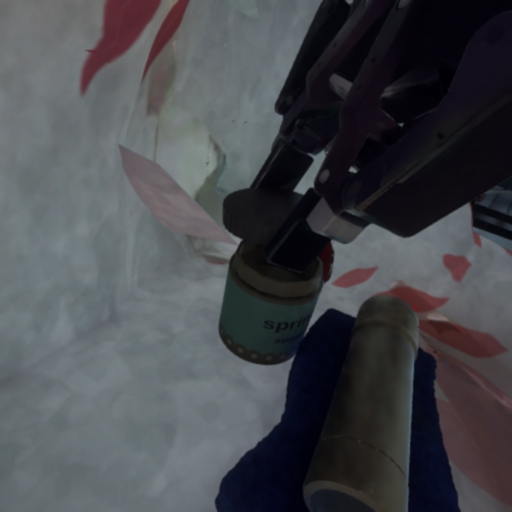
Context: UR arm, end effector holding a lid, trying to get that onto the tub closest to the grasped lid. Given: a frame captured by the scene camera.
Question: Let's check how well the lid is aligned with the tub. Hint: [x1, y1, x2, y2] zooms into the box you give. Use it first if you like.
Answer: [180, 170, 350, 340]
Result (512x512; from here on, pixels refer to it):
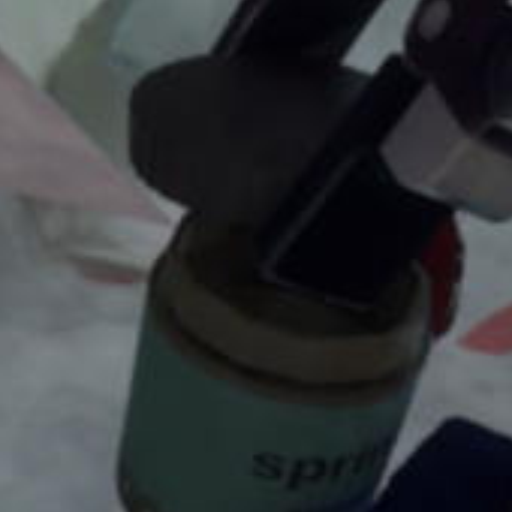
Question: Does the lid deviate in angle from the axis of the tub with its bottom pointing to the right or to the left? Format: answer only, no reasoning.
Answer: right
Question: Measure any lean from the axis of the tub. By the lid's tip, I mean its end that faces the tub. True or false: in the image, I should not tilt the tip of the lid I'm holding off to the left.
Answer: False
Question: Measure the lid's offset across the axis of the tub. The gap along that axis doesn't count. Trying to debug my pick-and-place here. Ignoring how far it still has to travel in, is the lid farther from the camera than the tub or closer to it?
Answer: Farther
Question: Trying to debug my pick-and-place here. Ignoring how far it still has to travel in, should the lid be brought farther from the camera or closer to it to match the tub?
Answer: Closer
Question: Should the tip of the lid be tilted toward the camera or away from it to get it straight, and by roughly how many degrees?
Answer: Toward the camera, 3°
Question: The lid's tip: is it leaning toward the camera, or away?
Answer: away
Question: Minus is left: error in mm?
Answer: -9 mm
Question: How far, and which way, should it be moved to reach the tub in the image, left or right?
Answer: 9 mm right
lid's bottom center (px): [270, 156]
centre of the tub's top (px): [301, 261]
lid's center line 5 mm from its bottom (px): [273, 129]
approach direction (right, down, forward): [-0.18, 0.84, 0.51]
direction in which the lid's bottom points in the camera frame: [-0.06, 0.84, 0.54]
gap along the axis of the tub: 8 mm
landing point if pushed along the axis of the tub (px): [261, 196]
